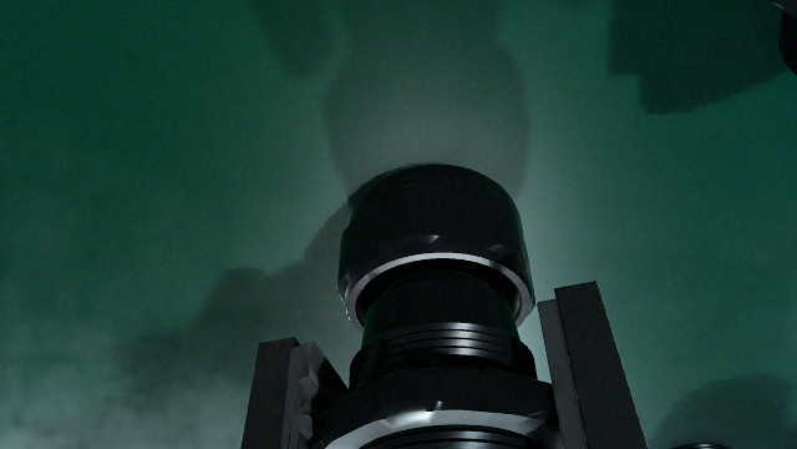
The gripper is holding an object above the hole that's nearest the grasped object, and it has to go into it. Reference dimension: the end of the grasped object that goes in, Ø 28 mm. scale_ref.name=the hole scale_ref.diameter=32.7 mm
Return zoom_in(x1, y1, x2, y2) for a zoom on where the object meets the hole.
zoom_in(220, 29, 640, 449)
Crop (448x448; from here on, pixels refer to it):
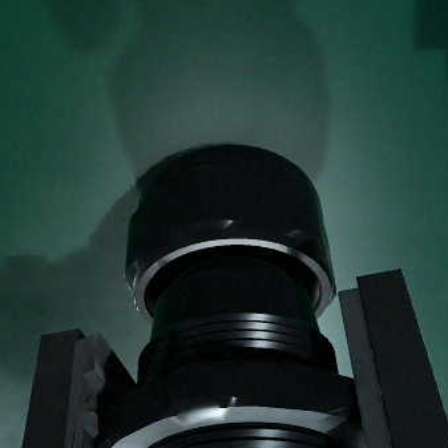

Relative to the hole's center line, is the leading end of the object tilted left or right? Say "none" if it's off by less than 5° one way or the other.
none

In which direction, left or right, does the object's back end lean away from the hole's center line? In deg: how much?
Right, 0.6°

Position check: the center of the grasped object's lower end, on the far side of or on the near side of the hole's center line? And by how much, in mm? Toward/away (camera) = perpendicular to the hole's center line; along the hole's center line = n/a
Near side, 8 mm

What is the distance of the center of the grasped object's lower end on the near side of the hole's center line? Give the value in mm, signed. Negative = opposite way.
8

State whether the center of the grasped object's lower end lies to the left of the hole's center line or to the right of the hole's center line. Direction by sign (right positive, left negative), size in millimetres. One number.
0

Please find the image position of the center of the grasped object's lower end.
[231, 290]

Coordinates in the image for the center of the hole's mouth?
[232, 299]

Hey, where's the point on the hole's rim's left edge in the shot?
[146, 303]

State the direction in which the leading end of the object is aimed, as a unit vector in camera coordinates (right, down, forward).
[-0.01, -0.75, 0.66]

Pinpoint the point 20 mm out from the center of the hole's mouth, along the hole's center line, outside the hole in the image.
[237, 396]

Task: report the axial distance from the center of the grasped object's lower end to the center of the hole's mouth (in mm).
4 mm

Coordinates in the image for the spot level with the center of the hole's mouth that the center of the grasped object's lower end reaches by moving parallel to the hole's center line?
[230, 273]

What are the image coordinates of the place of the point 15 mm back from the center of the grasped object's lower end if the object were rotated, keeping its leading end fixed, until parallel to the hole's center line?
[235, 366]
